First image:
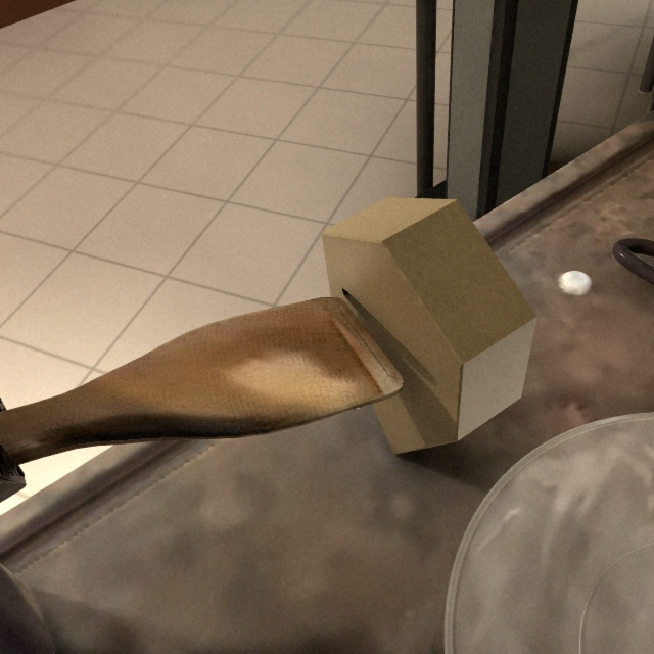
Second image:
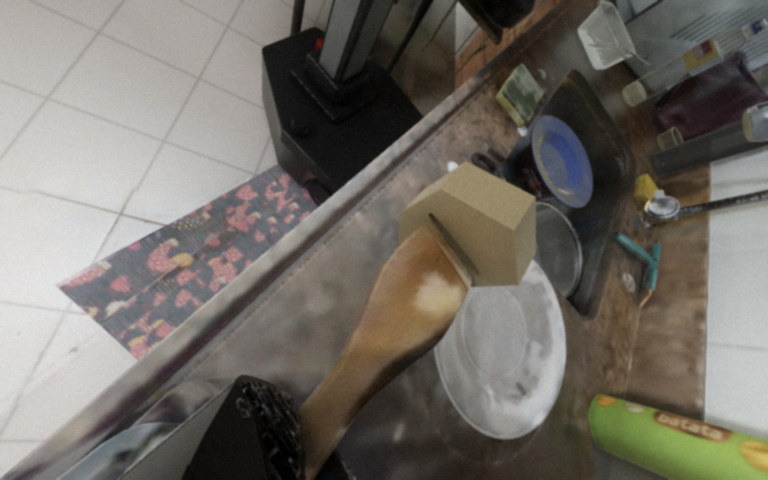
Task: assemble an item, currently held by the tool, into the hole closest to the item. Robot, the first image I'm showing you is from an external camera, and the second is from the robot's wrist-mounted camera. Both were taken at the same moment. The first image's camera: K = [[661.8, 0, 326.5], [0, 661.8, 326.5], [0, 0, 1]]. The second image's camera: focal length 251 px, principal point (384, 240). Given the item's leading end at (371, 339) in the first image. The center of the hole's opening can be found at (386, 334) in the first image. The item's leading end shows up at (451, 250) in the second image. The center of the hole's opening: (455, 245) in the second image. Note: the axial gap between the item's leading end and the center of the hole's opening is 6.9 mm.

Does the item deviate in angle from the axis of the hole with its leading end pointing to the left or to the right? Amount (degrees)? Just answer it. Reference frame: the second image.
Left, 1°

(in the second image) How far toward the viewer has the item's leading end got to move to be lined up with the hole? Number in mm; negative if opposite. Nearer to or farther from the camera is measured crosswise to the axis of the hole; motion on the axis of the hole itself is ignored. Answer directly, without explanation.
-2

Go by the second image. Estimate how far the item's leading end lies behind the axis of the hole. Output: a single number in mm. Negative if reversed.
-2

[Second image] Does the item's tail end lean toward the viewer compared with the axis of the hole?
Yes
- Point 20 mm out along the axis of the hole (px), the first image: (346, 358)
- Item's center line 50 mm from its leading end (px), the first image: (258, 370)
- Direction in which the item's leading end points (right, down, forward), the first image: [0.88, -0.23, 0.42]
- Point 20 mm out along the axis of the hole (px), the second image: (441, 263)
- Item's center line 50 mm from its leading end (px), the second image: (420, 290)
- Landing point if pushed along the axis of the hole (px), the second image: (455, 244)
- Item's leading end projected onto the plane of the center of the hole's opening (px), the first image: (384, 330)

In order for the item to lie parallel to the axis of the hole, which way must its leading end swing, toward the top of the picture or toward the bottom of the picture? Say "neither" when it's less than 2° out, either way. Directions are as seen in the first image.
Up

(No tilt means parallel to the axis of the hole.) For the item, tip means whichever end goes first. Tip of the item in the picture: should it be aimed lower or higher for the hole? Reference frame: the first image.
higher
